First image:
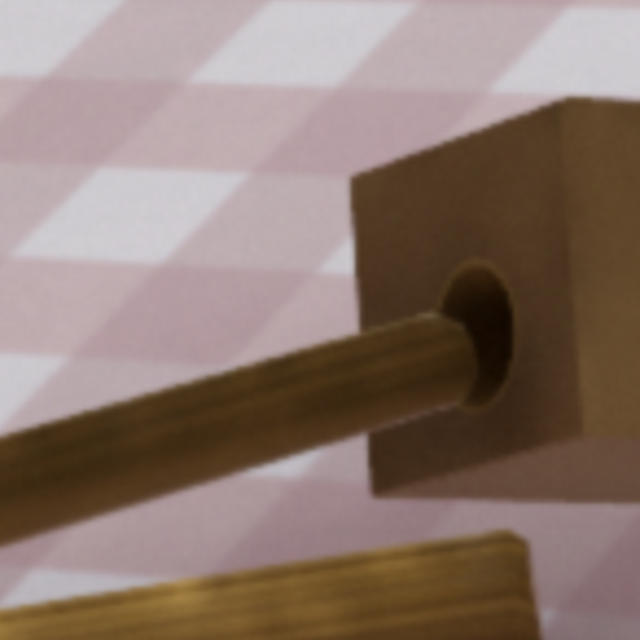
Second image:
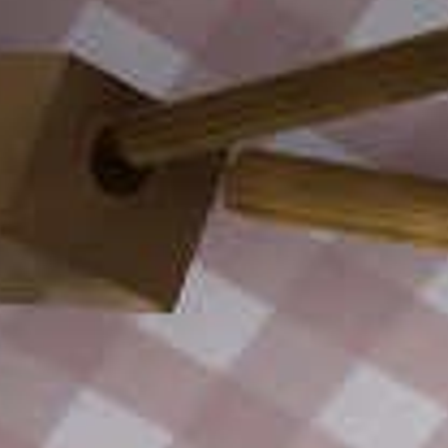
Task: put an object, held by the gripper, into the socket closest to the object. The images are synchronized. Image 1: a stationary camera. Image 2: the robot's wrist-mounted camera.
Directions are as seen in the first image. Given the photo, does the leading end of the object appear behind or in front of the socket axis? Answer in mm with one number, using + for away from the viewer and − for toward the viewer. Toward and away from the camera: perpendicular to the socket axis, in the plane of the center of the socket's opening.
-1.6
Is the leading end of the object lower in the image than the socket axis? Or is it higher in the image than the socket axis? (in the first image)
Lower
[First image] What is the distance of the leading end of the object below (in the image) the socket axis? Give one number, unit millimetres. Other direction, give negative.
1.0
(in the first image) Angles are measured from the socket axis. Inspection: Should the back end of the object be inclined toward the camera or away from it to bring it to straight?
The back end should be inclined 5° toward the camera.
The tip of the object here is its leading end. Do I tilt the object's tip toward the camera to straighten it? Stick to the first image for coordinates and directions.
No.
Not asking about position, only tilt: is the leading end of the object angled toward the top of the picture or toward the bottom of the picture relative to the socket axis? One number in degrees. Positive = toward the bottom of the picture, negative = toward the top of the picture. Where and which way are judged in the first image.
-17
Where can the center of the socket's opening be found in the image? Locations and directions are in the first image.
(475, 336)
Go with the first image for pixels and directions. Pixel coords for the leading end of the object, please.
(460, 353)
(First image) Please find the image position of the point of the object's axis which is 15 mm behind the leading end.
(214, 427)
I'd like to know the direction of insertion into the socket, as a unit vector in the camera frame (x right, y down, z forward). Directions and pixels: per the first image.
[0.88, 0.04, 0.48]
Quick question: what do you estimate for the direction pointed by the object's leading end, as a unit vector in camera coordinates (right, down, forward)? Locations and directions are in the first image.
[0.89, -0.24, 0.39]
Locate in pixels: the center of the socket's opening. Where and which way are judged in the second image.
(123, 159)
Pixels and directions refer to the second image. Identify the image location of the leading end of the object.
(129, 141)
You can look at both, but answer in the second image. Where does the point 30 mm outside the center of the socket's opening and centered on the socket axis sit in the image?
(332, 157)
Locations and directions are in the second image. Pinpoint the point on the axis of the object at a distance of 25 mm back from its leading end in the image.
(345, 85)
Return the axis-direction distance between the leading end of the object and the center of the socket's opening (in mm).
2.0 mm
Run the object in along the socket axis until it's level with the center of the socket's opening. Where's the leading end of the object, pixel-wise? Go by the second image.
(116, 141)
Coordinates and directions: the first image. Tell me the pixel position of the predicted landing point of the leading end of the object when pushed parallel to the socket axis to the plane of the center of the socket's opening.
(491, 354)
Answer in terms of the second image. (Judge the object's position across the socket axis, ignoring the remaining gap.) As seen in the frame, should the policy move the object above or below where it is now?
Below
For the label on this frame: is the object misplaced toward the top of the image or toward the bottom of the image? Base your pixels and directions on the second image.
Top
